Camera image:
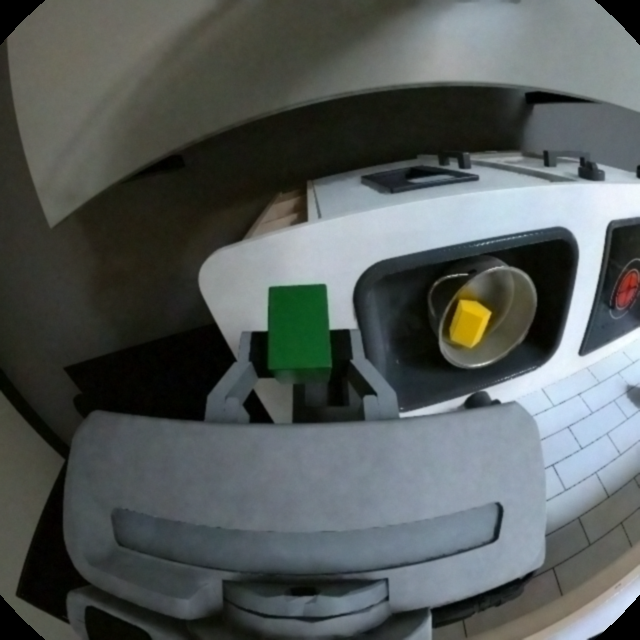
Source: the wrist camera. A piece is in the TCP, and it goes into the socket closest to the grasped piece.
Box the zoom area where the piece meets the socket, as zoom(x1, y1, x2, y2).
zoom(180, 260, 400, 480)
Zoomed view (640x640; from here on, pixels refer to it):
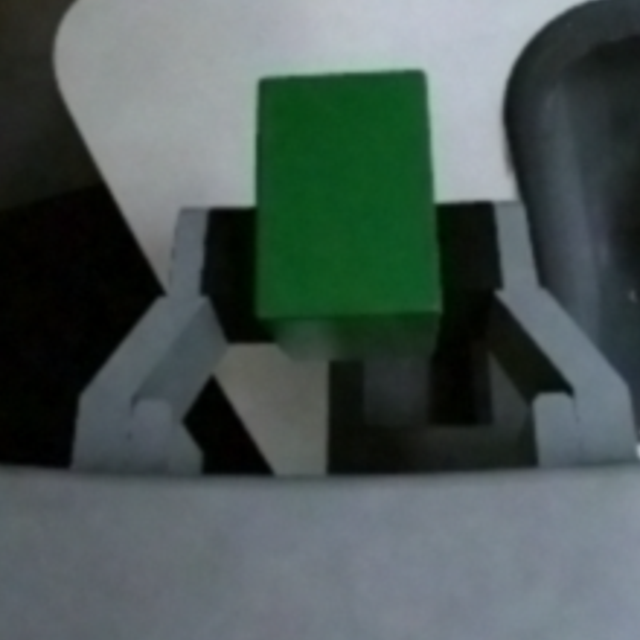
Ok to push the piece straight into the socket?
No. Swing the piece's back end 3° to the right and 16° further from the camera, pivoting on its leading end. Shift the piece 16 mm to the right and 4 mm further from the camera. Then push it straight in.
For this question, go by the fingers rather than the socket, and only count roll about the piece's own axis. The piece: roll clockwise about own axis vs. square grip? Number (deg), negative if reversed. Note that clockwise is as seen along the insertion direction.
-1
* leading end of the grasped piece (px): [358, 259]
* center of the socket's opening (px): [426, 343]
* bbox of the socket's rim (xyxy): [364, 267, 494, 425]
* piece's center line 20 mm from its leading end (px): [351, 224]
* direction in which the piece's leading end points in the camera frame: [0.00, 0.37, 0.93]
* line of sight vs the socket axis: 27°
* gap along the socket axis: 38 mm
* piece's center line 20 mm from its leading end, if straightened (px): [361, 194]
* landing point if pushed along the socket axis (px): [353, 349]
